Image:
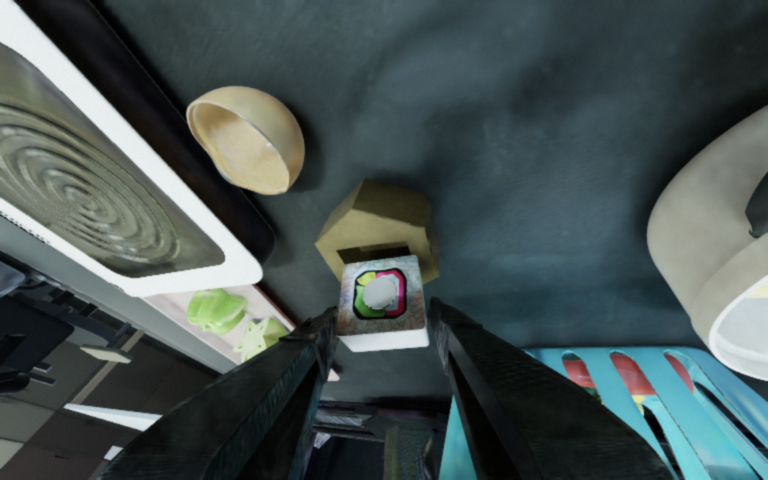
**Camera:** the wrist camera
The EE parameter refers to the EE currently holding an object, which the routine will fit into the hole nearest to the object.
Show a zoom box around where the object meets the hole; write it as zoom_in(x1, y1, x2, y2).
zoom_in(290, 210, 440, 360)
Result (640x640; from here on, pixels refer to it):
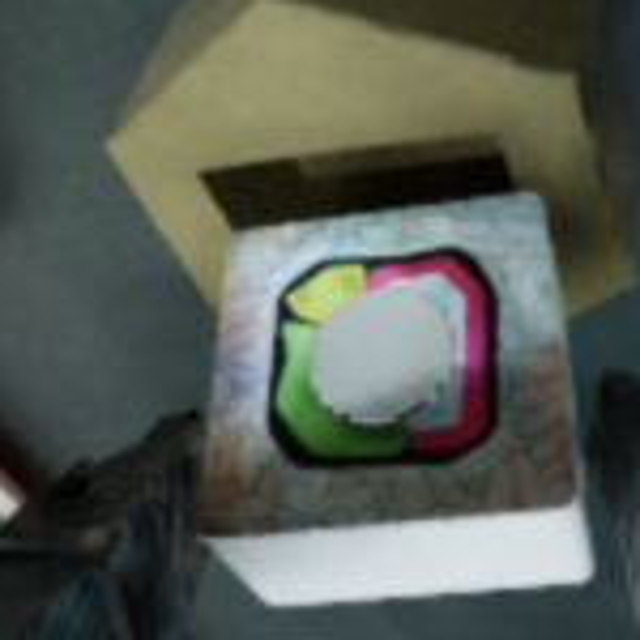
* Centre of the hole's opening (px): (370, 218)
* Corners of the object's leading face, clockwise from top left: (230, 231), (541, 189), (560, 287), (282, 321)
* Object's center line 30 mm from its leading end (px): (404, 501)
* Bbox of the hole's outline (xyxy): [194, 129, 544, 290]
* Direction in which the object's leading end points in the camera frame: [-0.01, -0.76, 0.65]
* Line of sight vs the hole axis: 49 degrees
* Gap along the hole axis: 4 mm
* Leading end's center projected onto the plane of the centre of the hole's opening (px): (406, 235)
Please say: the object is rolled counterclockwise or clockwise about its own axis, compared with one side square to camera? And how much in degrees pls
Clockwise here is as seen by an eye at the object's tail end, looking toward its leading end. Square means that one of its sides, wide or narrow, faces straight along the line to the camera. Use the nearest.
Counterclockwise, 12 degrees
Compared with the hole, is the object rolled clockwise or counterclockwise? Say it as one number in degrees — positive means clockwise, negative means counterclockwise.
7
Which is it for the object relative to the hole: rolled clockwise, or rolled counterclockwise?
Clockwise
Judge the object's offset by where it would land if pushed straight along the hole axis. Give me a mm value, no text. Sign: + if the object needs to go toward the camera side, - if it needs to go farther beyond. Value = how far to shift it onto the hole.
2
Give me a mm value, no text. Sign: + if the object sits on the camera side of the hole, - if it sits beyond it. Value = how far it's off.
-2
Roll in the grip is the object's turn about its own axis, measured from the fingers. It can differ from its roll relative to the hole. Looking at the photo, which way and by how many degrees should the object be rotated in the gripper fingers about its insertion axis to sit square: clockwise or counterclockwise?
clockwise, 8°
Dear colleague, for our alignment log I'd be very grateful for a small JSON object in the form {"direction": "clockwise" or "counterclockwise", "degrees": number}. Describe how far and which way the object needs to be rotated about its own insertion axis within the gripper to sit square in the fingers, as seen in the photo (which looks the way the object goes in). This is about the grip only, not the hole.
{"direction": "clockwise", "degrees": 8}
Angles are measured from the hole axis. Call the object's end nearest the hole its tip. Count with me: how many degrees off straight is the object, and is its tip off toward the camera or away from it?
5 degrees, toward the camera.
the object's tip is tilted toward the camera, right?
yes
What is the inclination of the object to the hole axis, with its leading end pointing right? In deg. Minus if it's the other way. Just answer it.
-11
